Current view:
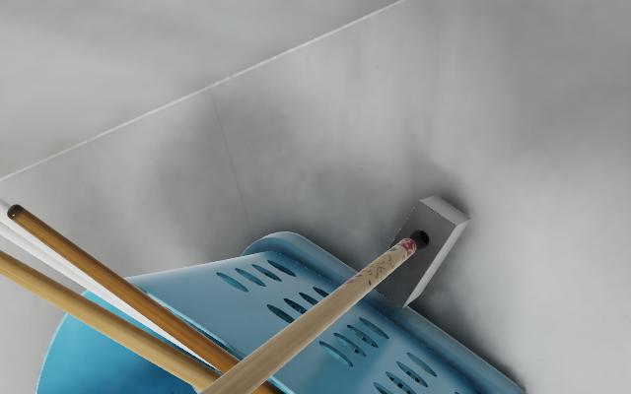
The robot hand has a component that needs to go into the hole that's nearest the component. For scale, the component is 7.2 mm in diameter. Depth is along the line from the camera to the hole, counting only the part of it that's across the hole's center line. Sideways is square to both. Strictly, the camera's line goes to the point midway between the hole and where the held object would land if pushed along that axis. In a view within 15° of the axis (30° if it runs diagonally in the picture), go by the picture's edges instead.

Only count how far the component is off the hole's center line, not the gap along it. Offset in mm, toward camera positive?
-2 mm
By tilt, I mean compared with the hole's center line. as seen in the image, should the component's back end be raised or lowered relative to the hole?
it should be raised.
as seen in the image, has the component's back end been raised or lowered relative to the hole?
it's been lowered.
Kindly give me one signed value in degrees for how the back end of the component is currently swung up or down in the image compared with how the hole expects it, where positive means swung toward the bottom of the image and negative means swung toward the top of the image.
+4°
